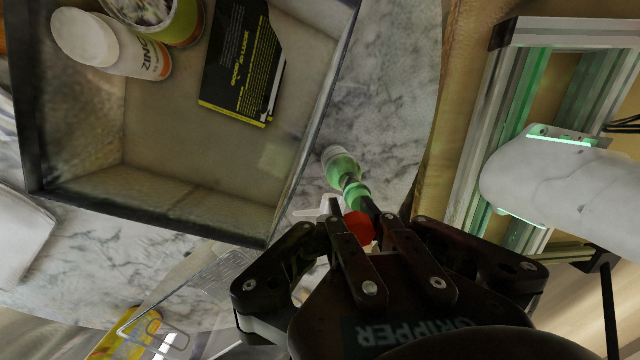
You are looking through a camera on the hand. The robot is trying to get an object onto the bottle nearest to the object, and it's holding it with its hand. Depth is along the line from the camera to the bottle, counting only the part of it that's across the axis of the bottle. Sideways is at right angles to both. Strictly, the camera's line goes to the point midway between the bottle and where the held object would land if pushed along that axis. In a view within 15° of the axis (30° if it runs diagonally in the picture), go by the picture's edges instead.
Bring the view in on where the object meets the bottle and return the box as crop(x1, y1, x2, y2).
crop(290, 150, 390, 250)
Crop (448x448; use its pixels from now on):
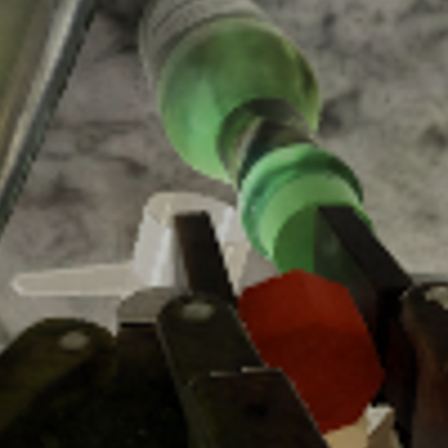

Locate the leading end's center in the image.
(292, 331)

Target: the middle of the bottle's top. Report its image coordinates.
(324, 246)

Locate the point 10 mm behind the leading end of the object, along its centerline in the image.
(306, 369)

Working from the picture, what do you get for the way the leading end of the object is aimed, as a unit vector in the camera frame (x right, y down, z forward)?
[-0.05, -0.39, 0.92]

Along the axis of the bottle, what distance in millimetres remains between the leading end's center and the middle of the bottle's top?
32.6 mm

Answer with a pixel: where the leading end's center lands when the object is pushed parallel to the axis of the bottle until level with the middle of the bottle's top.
(251, 239)

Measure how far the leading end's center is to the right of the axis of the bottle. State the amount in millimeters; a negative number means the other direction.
-12.7

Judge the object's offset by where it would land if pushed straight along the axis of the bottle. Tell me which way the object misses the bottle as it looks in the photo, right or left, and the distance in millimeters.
Left, 12.7 millimeters

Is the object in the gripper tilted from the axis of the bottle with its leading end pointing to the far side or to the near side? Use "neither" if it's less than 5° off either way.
neither

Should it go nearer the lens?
No

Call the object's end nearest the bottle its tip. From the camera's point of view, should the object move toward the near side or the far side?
Toward the far side.

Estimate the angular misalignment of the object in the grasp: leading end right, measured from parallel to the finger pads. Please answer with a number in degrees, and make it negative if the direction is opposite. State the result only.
0
